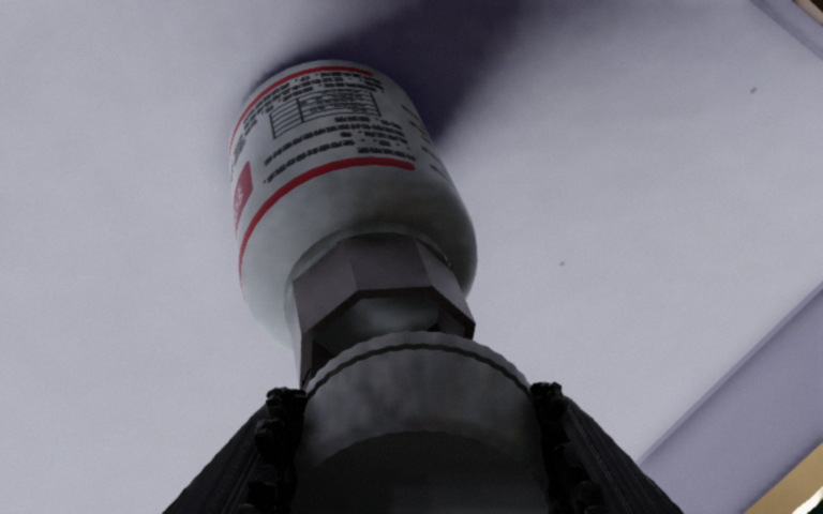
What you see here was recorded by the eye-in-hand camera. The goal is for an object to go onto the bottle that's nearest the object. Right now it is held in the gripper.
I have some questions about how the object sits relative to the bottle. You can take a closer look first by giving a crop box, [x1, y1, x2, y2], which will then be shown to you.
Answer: [220, 124, 610, 514]
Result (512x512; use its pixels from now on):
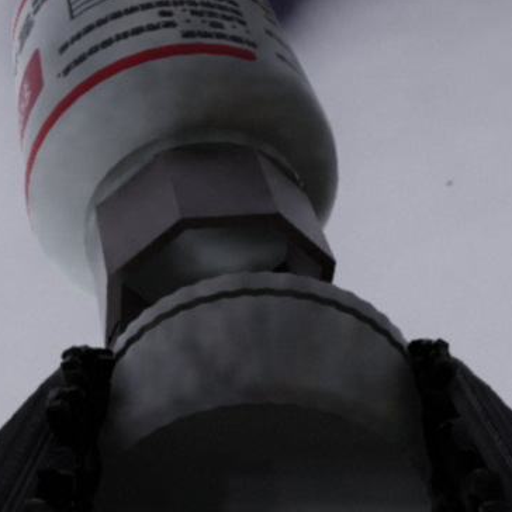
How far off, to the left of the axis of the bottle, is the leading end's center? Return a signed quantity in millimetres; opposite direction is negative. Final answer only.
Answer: -1.2
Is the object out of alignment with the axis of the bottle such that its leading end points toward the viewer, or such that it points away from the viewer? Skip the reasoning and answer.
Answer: away
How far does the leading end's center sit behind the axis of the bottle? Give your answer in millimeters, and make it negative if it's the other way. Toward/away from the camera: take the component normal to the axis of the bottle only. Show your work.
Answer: Leading end at (261,399), bottle at (220,306)
Gap along the axis ≈ 11.2 mm
Pushed straight on, it lands at (236,317)
Its miss has a component of 15.4 px away from the viewer
Scale that way ≈ 7.15 px/mm
Offset = 15.4 / 7.15 = 2.2 mm
Final answer: 2.2
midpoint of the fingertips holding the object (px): (261,400)
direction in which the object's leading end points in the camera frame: [0.00, -0.51, 0.86]
